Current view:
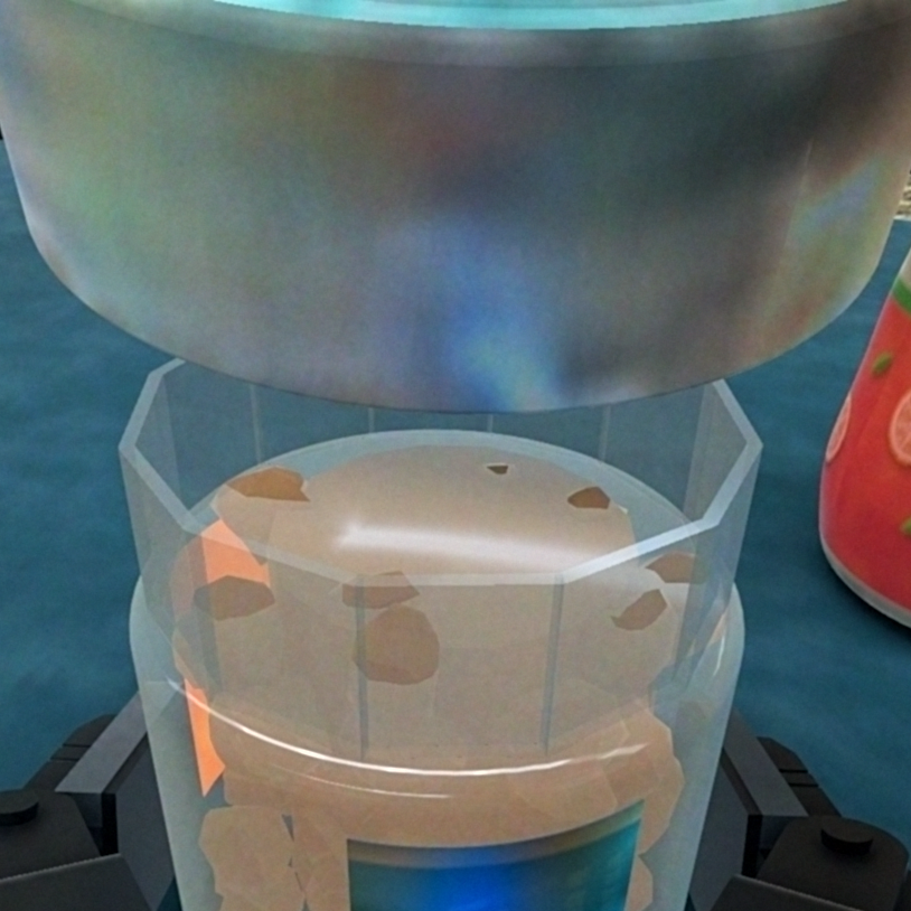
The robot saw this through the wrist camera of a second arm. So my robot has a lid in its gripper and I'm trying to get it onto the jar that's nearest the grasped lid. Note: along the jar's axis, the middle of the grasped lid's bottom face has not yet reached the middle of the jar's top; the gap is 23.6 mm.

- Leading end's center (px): (459, 164)
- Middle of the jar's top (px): (445, 404)
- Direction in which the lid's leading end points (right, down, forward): [-0.03, 0.70, 0.72]
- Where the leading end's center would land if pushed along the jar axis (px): (450, 423)
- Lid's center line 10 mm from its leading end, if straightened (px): (463, 28)

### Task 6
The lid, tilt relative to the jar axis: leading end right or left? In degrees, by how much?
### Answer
Right, 0.1 degrees

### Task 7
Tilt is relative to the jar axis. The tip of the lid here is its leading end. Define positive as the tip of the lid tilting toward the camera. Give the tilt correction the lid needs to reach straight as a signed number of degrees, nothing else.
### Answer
10.9

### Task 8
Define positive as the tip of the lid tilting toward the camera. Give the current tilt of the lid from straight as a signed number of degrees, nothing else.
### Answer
-10.9

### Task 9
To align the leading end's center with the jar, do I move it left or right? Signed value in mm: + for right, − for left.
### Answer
-1

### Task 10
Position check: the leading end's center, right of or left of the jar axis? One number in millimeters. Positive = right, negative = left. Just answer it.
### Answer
1

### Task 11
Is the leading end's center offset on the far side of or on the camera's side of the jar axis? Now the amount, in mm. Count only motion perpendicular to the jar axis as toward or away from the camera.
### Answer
Camera's side, 4 mm

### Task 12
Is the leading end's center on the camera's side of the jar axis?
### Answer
Yes
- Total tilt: 10.9 degrees
